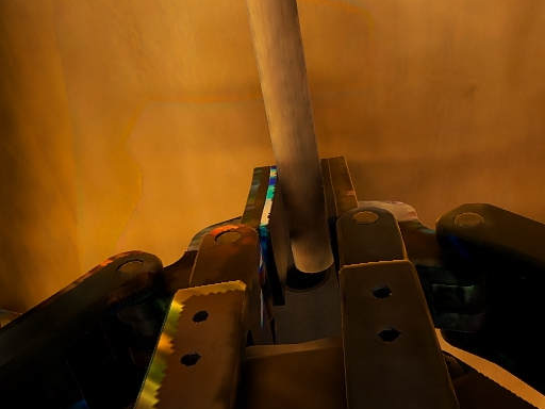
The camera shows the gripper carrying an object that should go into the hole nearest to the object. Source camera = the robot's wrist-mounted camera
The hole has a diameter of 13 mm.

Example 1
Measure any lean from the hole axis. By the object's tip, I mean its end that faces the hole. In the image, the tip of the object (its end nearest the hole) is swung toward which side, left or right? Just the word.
left
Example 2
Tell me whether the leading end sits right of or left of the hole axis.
Right
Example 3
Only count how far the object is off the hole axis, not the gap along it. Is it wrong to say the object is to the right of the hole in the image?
No
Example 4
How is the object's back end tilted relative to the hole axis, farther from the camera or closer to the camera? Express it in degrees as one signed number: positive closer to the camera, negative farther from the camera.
-2
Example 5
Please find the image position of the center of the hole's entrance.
(305, 275)
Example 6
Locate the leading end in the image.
(314, 262)
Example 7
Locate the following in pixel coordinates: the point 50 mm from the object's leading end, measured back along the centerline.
(286, 95)
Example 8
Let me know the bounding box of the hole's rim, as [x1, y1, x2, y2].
[284, 262, 326, 289]
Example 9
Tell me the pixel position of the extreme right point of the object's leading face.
(334, 258)
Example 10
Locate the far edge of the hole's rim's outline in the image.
(302, 263)
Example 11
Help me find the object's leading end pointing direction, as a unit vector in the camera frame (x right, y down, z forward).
[0.15, 0.88, 0.46]
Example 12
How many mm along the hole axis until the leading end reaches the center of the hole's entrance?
4 mm
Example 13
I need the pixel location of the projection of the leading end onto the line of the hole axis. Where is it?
(302, 265)
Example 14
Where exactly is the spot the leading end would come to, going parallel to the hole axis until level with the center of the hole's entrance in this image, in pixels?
(317, 272)
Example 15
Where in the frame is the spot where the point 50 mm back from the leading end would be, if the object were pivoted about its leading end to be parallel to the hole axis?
(275, 99)
